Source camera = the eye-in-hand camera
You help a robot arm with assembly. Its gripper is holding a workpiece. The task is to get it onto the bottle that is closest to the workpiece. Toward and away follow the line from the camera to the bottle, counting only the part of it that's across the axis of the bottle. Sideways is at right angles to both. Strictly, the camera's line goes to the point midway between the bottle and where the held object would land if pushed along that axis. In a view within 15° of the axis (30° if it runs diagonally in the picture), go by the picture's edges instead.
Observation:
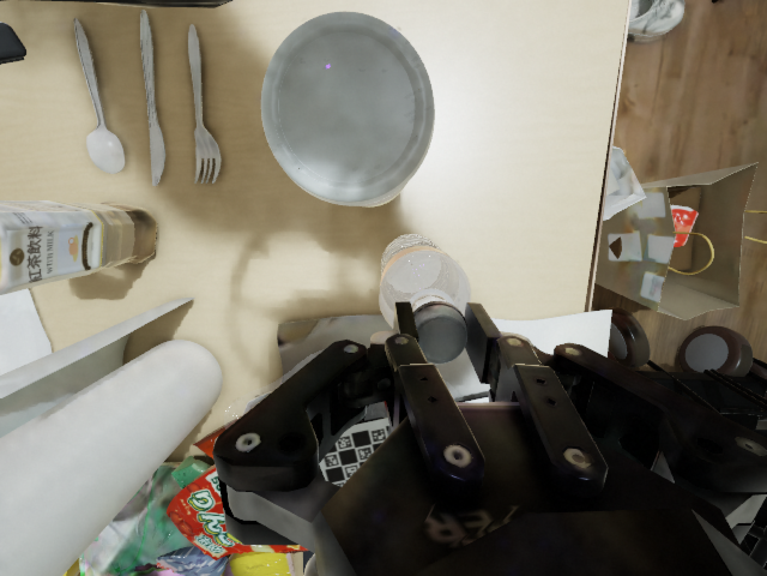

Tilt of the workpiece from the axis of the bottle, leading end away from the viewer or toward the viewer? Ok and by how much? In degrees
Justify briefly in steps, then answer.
Leading end at [436, 329]
10 mm back along its center line: [439, 338]
If it were straight, that would be at [439, 336]
The difference has a component of 2.2 px away from the viewer
At about 2.03 px/mm, that's 2.2 / 2.03 = 1.1 mm
Its tail end leans asin(1.1 / 10) = 6° that way, so its leading end points toward the viewer
=> toward, 6°
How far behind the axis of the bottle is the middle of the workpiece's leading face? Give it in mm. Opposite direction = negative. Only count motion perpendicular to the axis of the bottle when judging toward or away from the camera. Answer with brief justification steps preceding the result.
Leading end at [436, 329], bottle at [432, 319]
Gap along the axis ≈ 30.5 mm
Pushed straight on, it lands at [428, 311]
Its miss has a component of 8.4 px toward the viewer
Scale that way ≈ 1.66 px/mm
Offset = 8.4 / 1.66 = 5.1 mm
=> -5.1
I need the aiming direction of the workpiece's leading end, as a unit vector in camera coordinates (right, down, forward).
[-0.02, -0.32, 0.95]
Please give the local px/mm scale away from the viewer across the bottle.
1.6
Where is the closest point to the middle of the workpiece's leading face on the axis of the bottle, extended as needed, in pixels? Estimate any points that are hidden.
[440, 338]
